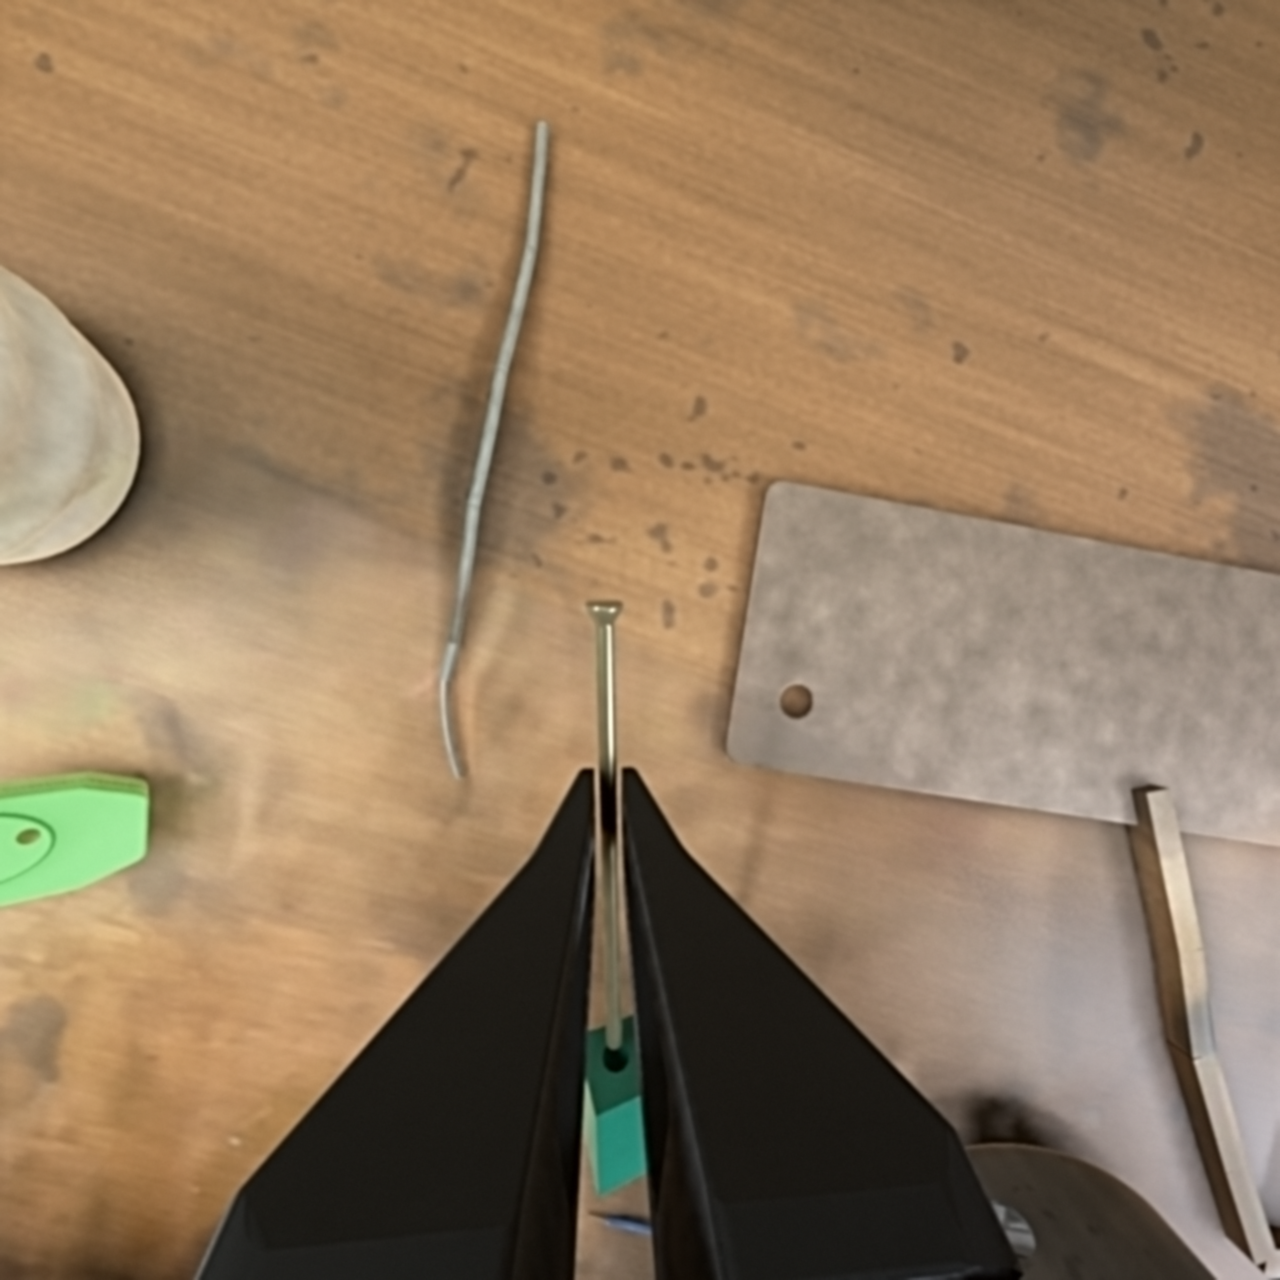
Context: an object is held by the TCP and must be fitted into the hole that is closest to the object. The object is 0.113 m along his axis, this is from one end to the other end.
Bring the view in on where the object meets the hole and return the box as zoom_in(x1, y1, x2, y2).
zoom_in(520, 900, 710, 1090)
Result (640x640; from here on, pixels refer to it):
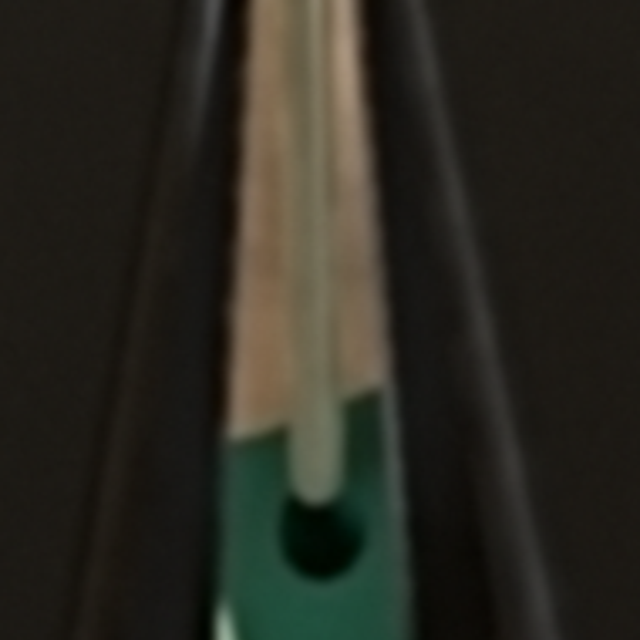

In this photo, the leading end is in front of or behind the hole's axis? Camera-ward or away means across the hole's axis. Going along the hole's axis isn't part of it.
behind

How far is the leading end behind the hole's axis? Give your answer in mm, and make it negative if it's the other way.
2

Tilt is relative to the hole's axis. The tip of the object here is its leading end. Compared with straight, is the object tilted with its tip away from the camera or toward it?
It's tilted with its tip toward the camera.

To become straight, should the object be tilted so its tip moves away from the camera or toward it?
It should be tilted so its tip moves away from the camera.

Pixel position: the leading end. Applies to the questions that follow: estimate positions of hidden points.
[317, 479]

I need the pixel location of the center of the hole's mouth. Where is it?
[323, 527]

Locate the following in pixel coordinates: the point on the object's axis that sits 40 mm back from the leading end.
[306, 36]

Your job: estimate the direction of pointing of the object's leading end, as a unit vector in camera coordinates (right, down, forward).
[0.01, 0.97, 0.23]

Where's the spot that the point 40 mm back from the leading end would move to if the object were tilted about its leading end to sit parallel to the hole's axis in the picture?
[309, 56]

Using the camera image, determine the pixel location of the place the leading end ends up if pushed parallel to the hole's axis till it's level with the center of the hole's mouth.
[317, 503]
